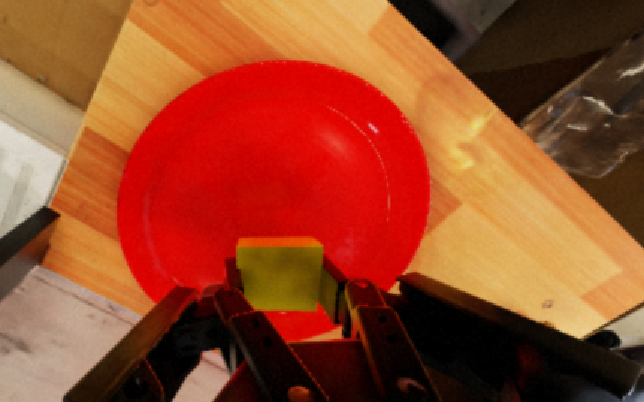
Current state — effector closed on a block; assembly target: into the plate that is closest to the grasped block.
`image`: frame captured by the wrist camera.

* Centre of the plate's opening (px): [268, 235]
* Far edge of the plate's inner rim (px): [297, 340]
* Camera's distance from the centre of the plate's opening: 18.4 cm
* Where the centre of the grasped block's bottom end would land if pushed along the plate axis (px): [272, 255]

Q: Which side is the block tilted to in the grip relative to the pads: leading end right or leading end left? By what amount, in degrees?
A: 8° right

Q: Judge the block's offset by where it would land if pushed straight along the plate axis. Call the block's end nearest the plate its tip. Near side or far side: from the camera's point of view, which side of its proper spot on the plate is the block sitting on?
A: Far side

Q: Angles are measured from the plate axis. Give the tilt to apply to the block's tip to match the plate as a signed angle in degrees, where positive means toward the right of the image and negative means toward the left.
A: -5°

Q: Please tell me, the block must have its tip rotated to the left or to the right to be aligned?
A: To the left.

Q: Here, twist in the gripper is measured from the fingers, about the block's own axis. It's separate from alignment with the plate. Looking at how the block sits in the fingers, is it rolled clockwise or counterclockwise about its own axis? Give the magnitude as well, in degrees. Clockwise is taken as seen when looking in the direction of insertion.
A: 1° counterclockwise

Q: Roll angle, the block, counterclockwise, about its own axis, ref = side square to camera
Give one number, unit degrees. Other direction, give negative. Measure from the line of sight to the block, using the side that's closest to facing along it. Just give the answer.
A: -6
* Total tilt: 5°
